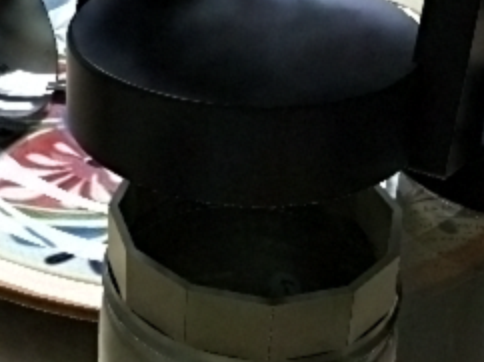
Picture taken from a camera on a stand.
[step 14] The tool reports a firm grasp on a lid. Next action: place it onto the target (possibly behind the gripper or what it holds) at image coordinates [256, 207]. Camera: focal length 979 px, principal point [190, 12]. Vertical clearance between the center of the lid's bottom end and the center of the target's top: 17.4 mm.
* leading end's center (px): [243, 110]
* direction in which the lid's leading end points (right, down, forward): [-0.02, 0.93, 0.37]
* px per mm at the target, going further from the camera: 3.7
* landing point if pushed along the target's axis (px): [236, 211]
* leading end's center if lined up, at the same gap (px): [264, 106]
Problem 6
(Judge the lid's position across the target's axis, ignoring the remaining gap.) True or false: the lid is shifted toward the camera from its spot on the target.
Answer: True
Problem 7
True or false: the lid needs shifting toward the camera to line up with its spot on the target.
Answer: False
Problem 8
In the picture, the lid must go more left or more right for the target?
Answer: More right
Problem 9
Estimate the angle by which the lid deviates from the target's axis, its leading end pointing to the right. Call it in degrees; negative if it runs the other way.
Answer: 1
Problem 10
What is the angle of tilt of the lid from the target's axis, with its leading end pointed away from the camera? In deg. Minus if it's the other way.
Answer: -1
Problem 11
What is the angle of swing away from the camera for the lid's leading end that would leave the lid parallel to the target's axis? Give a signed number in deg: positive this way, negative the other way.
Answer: 1
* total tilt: 2 degrees
